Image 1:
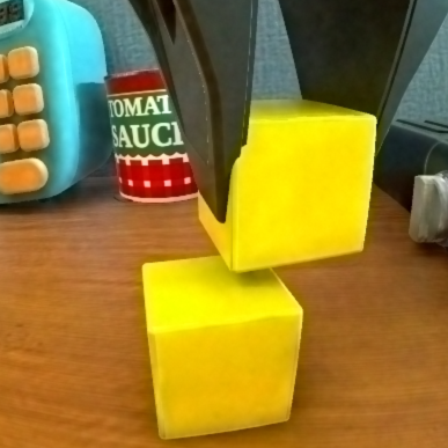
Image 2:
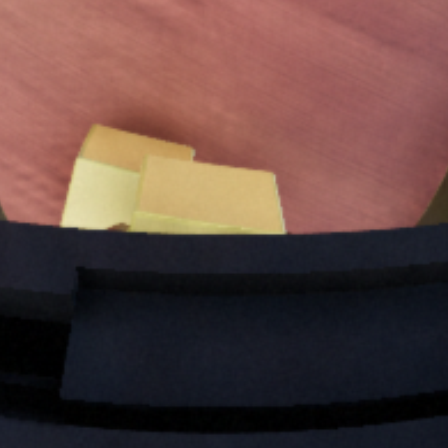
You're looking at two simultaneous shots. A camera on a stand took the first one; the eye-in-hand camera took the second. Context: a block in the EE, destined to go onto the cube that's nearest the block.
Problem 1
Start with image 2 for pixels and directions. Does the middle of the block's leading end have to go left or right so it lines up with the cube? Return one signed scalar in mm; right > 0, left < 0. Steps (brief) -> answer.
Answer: Leading end at (198, 214), cube at (121, 223)
Gap along the axis ≈ 5.3 mm
Pushed straight on, it lands at (198, 206)
Its miss has a component of 74.4 px right
Scale that way ≈ 4.15 px/mm
Offset = 74.4 / 4.15 = 17.9 mm
Final answer: -17.9

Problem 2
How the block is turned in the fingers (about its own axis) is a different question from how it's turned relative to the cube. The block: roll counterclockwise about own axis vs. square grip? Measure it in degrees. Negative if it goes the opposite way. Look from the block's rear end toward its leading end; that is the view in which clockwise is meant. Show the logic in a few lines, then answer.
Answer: Across its leading end, its midline runs from (133, 204) to (262, 223)
Square in the fingers, that would run from (132, 212) to (264, 215)
So it's rolled about 8° clockwise
Final answer: -8

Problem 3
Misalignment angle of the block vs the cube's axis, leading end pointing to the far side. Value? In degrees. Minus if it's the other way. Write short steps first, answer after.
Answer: If it were straight, the block would be seen about 25° from end-on
It's seen about 29° from end-on
Its rear end leans 29 - 25 = 4° to the far side, so its leading end points to the near side
Final answer: -4

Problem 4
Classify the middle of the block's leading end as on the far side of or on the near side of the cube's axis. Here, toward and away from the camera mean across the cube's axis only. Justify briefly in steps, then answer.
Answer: Image 2: leading end at (198, 214), cube at (121, 223)
Image 1: leading end at (275, 235), cube at (213, 283)
Let g be the gap along the axis, d the offset away from image 2's camera, and s the offset to the right in image 2
s ≈ 17.9 mm
In image 2 it looks -6.0 mm out along the axis: 0.44 g + 0.89 d - 0.1 s = -6.0
In image 1 it looks 10.4 mm out along the axis: 0.89 g - 0.44 d + 0.14 s = 10.4
Solving: g = 5.2 mm, d = -7.3 mm
Final answer: Near side

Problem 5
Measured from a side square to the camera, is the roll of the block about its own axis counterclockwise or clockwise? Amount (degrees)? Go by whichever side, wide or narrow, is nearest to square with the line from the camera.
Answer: 9° clockwise

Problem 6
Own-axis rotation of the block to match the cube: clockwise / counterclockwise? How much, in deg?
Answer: 4° clockwise

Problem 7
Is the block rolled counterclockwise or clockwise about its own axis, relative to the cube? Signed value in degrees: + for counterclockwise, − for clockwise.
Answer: +4
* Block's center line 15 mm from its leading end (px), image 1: (278, 172)
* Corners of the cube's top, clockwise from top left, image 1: (140, 262), (258, 249), (306, 309), (146, 331)
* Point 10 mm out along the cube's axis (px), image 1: (211, 238)
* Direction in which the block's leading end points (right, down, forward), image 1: [0.08, 0.92, 0.39]
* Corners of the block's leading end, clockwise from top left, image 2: (142, 151), (275, 171), (251, 270), (125, 253)
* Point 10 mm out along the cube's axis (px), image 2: (117, 241)
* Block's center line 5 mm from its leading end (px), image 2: (198, 225)
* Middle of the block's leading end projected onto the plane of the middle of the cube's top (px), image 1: (275, 256)

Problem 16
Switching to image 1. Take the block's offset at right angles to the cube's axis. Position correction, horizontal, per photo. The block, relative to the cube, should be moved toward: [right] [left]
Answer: Left

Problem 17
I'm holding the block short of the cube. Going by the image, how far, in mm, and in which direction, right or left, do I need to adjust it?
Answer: 13.6 mm, left
